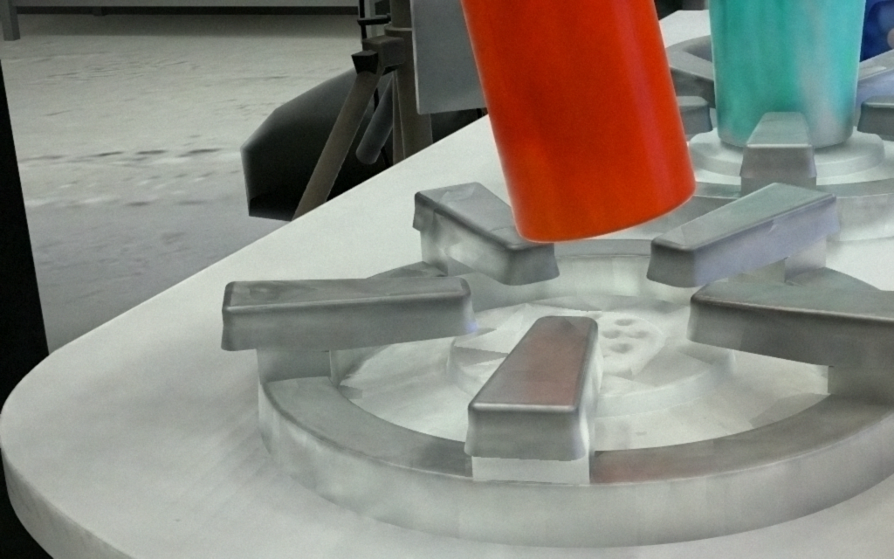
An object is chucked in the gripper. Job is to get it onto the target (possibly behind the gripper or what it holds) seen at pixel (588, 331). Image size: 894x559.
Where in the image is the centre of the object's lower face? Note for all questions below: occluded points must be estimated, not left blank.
(607, 213)
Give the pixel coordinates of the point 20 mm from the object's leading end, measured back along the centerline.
(582, 114)
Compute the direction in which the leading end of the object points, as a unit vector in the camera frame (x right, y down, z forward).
[0.27, 0.93, 0.24]
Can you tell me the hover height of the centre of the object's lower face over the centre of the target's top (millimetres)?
23.7
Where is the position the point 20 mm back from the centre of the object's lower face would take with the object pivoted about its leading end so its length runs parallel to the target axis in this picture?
(604, 112)
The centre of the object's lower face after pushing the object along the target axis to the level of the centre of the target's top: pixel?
(610, 327)
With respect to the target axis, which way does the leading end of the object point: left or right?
right
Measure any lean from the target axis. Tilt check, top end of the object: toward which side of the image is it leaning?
Left
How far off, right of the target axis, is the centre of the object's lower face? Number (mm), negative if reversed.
4.4
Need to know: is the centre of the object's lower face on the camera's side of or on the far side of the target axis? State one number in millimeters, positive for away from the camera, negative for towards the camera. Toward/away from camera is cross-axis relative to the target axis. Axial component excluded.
2.0
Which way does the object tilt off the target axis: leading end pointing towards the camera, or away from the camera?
towards
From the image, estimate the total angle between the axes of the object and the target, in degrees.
12.8
